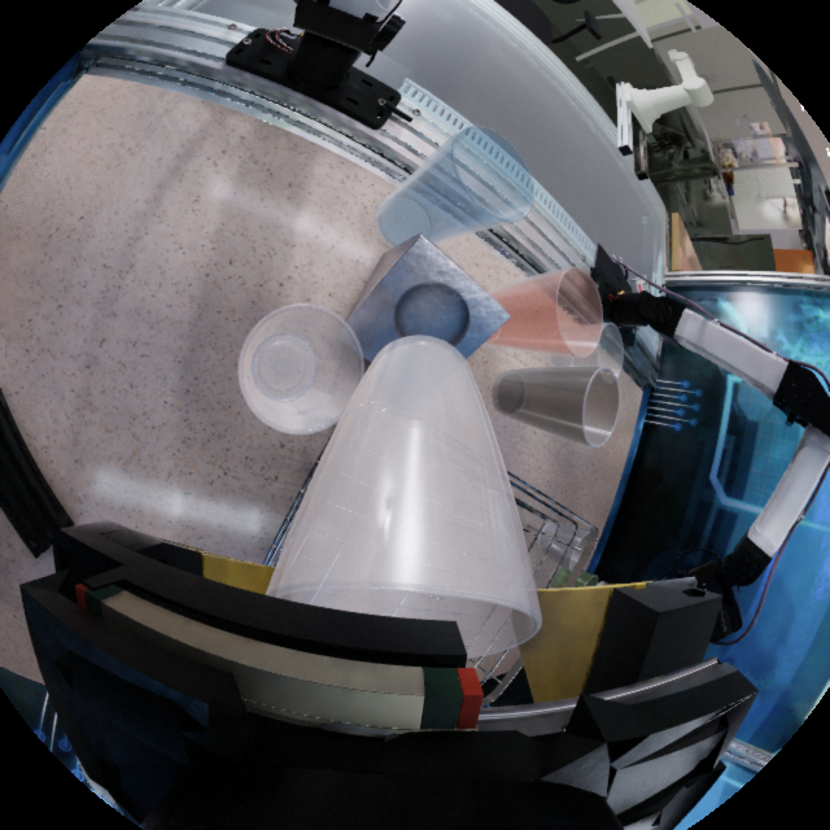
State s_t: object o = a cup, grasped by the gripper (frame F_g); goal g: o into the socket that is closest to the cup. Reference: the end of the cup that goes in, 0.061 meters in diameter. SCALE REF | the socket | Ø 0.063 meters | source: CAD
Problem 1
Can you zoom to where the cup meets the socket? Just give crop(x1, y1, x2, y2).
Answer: crop(220, 140, 710, 630)
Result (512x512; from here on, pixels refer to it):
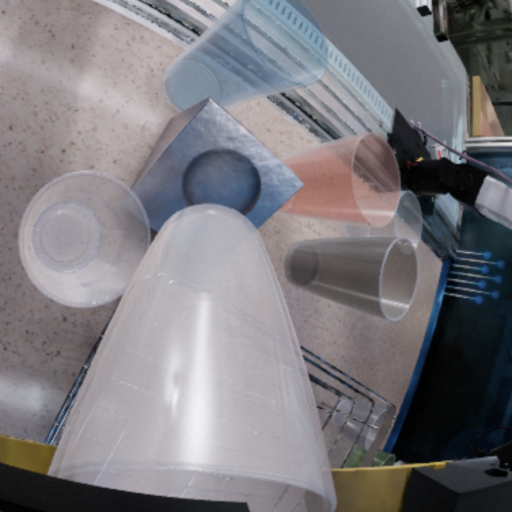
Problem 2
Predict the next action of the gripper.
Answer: Swing the cup's tail end 4 degrees toward the camera, pivoting on its leading end. Move the cup 7.1 mm right and 5.1 mm toward the camera. Then push it straight in.
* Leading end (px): x=208, y=250
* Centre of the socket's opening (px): x=221, y=187
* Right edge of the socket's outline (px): x=261, y=188
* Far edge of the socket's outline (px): x=220, y=223
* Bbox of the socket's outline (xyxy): [181, 148, 261, 223]
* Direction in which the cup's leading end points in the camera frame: [0.05, -0.62, 0.78]
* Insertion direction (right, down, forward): [0.04, -0.57, 0.82]
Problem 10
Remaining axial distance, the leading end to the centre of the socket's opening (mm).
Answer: Unclear at this size: about 81 to 111 mm. A closer look would settle it.
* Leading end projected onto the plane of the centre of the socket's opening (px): x=211, y=193
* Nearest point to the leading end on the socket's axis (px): x=222, y=242
